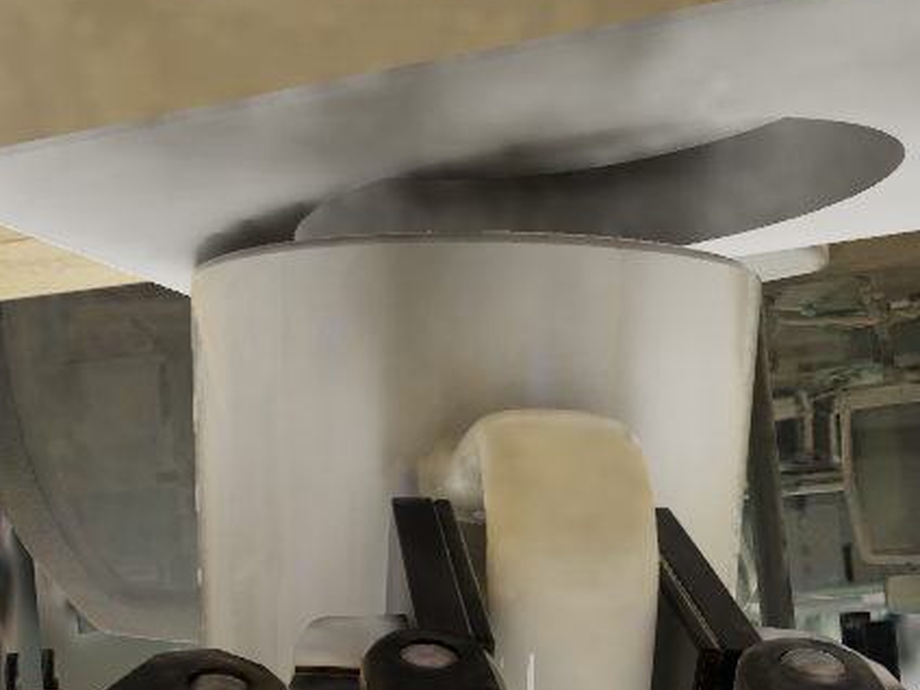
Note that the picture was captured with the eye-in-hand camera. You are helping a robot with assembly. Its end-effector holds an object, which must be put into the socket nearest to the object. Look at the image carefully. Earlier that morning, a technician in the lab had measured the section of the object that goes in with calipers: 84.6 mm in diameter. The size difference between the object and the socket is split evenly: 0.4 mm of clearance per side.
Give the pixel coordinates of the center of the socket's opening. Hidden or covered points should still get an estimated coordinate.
(585, 209)

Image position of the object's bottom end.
(467, 280)

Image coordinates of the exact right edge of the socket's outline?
(900, 168)

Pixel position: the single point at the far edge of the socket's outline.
(579, 262)

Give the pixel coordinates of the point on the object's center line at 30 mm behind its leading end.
(462, 478)

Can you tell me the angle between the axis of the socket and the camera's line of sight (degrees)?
78°

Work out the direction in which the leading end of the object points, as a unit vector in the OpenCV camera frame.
[0.03, -1.00, 0.01]

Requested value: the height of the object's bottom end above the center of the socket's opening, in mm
7.2 mm

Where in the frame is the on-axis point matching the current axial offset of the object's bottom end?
(589, 258)

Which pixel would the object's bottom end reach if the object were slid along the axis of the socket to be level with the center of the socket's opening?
(463, 233)

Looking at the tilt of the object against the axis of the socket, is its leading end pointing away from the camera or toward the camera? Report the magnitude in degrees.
toward, 1°

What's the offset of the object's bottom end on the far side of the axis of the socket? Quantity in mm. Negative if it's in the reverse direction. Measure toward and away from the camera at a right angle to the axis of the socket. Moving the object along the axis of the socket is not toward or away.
+5.6

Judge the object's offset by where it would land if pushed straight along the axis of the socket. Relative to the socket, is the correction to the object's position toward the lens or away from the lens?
Toward the lens

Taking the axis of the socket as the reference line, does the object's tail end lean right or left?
left

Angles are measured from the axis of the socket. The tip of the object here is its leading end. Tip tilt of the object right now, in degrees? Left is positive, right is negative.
-7°

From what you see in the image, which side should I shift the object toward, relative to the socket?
The right
